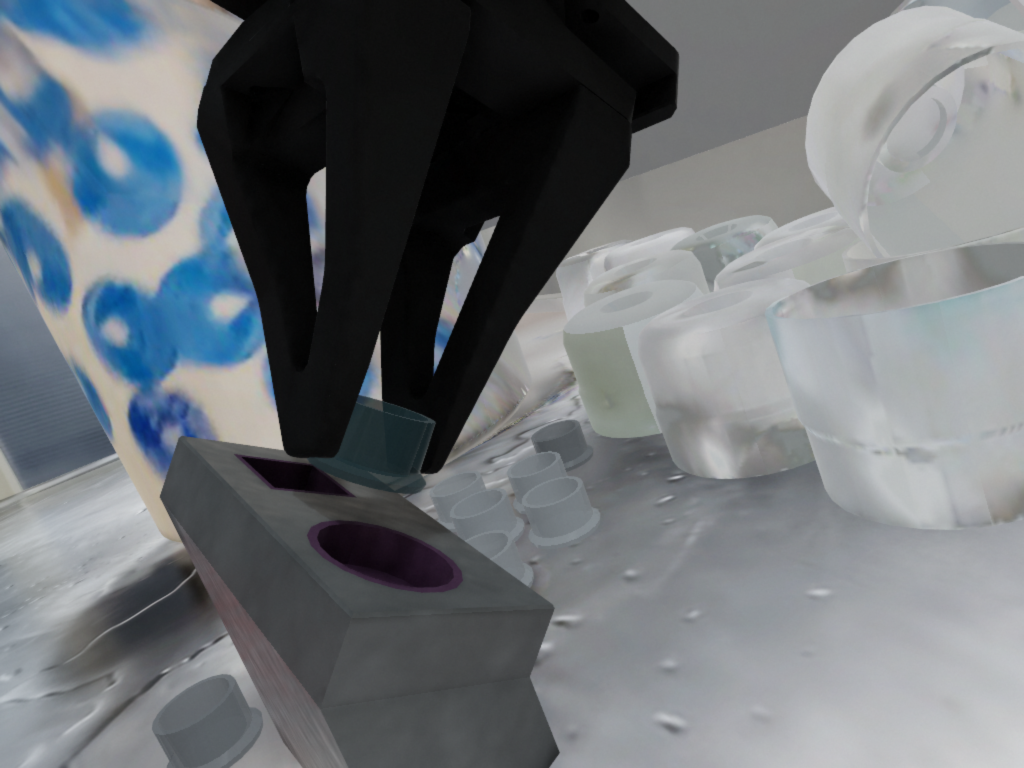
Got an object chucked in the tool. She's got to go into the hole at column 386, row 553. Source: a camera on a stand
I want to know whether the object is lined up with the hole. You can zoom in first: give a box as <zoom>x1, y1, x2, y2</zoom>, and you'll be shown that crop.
<zoom>150, 290, 530, 670</zoom>
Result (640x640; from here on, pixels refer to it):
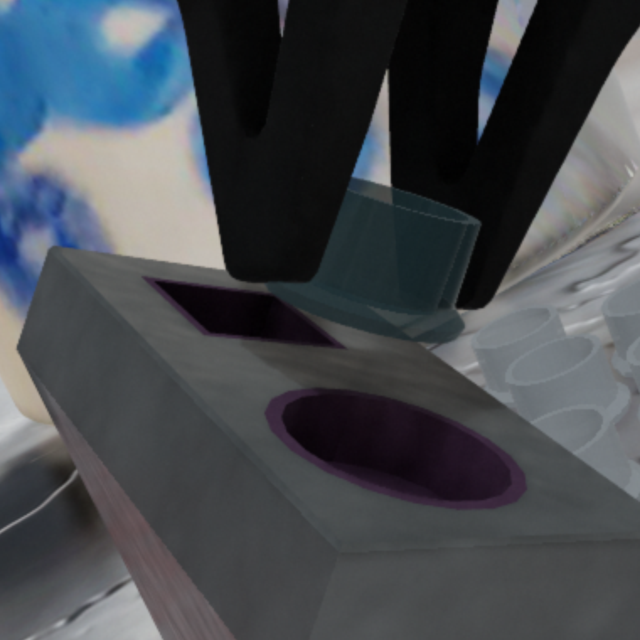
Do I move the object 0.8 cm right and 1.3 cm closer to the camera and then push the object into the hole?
No. Swing the object's rear end 3 degrees closer to the camera, pivoting on its leading end. Then make that move, and slide it straight in.
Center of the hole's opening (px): (399, 444)
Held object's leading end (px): (362, 308)
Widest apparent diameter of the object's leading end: 208 px
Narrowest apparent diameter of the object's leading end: 41 px
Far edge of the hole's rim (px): (407, 407)
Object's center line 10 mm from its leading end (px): (390, 223)
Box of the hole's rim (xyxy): [281, 394, 511, 501]
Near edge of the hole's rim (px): (388, 489)
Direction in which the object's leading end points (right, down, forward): [-0.31, 0.95, 0.01]
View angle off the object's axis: 79 degrees
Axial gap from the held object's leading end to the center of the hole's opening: 0.9 cm
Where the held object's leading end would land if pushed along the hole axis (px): (337, 381)
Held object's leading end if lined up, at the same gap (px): (426, 363)
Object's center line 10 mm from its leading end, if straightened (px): (391, 224)
